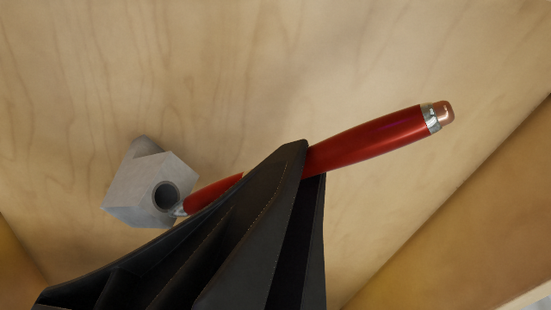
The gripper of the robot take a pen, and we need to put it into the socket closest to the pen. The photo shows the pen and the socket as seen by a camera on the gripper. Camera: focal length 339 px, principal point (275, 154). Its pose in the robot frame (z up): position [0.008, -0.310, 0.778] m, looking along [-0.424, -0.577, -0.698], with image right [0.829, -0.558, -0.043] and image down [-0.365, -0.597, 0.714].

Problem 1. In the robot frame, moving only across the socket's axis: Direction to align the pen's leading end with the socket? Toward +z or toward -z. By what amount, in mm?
-z, 7 mm

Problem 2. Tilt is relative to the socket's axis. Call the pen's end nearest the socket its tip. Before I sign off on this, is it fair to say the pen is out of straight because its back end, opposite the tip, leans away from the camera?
Yes

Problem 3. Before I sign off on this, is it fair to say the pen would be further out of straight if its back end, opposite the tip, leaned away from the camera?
Yes

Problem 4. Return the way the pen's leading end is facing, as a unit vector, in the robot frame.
[-1.00, -0.02, -0.07]

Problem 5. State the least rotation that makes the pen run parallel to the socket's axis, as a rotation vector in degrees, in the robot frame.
[0, -15, -1]

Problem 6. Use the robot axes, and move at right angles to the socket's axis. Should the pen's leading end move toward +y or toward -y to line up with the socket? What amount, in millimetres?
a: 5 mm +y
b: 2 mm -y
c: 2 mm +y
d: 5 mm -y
a

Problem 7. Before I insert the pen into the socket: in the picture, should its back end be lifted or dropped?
Dropped

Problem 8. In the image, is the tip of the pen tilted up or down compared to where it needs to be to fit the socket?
down

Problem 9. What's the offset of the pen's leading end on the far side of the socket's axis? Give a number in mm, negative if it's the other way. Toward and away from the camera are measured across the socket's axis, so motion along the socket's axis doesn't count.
1

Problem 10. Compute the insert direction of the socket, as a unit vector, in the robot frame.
[-0.95, 0.00, -0.32]
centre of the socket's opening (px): (166, 196)
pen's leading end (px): (170, 213)
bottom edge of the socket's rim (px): (166, 209)
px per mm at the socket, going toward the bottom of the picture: 1.9
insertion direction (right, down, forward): [-0.77, 0.12, 0.63]
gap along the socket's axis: 2 mm
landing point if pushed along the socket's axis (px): (167, 213)
